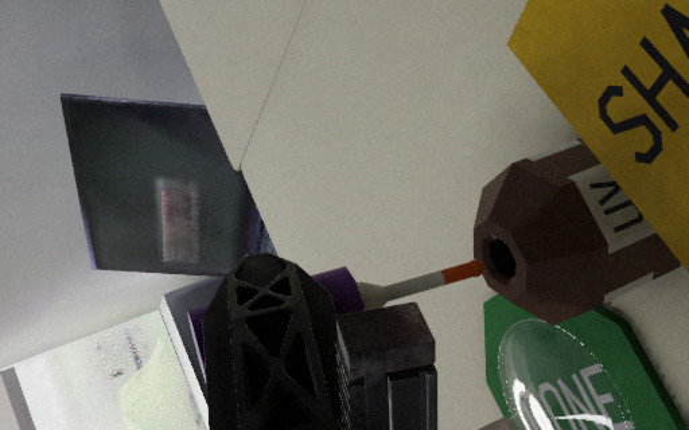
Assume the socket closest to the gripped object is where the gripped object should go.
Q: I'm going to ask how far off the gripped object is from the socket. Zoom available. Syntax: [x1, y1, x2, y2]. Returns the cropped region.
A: [370, 140, 550, 320]
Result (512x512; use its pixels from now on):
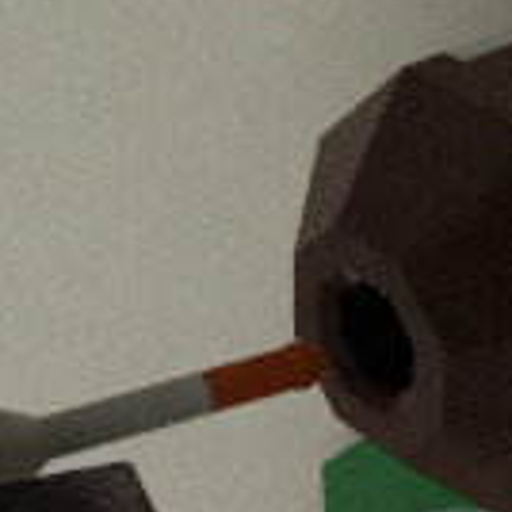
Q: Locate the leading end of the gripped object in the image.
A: (320, 359)
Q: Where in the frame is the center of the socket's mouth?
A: (365, 342)
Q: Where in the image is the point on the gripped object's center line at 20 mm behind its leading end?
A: (121, 416)
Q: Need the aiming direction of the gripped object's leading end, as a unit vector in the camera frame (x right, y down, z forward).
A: [0.94, -0.24, 0.25]
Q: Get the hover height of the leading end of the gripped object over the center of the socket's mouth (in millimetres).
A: 8 mm
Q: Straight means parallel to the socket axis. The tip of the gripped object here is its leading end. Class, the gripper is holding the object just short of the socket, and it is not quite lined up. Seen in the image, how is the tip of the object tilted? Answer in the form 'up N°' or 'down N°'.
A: down 6°
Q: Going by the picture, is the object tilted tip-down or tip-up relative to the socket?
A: tip-down
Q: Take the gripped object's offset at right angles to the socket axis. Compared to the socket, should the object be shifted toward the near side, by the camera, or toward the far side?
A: Toward the far side, 4 mm.
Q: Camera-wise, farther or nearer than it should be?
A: Nearer
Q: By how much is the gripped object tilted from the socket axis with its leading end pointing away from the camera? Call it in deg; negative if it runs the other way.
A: -8
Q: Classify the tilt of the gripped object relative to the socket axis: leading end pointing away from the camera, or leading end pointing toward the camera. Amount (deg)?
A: Toward, 8 degrees
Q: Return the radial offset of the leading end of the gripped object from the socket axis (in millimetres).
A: 4 mm
